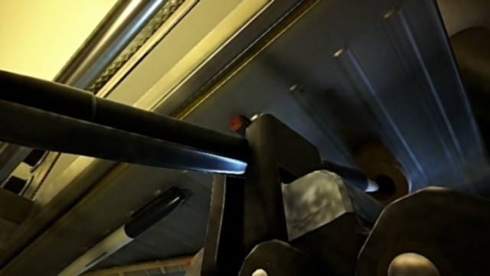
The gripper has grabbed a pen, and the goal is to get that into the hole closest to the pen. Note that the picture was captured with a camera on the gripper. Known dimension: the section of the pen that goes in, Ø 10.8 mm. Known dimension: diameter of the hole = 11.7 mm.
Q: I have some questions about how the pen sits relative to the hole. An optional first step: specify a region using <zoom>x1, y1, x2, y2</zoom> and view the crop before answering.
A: <zoom>320, 140, 420, 240</zoom>
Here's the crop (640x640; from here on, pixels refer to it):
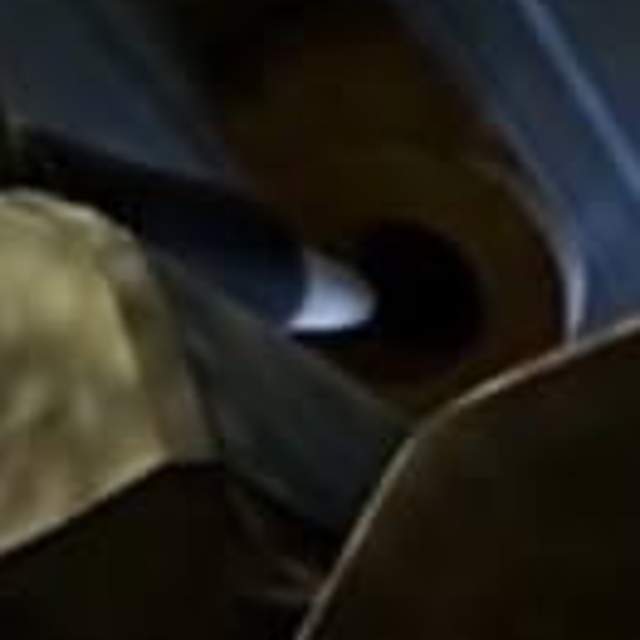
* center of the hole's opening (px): (389, 300)
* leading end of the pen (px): (354, 300)
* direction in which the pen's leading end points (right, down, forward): [0.71, 0.20, 0.67]
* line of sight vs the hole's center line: 7°
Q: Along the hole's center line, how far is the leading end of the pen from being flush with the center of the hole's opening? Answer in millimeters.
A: Hard to tell when looking along the axis: about 0 to 11 mm. A side view would help.
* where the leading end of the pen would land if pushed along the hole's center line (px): (363, 297)
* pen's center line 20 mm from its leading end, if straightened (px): (311, 320)
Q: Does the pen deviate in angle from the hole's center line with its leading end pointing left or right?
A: right
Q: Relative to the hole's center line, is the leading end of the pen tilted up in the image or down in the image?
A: down
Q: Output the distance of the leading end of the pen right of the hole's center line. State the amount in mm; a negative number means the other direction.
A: -1.7
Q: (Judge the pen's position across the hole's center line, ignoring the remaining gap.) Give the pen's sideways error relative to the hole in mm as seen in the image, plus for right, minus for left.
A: -1.7 mm
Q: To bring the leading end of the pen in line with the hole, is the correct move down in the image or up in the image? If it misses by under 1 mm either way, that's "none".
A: none
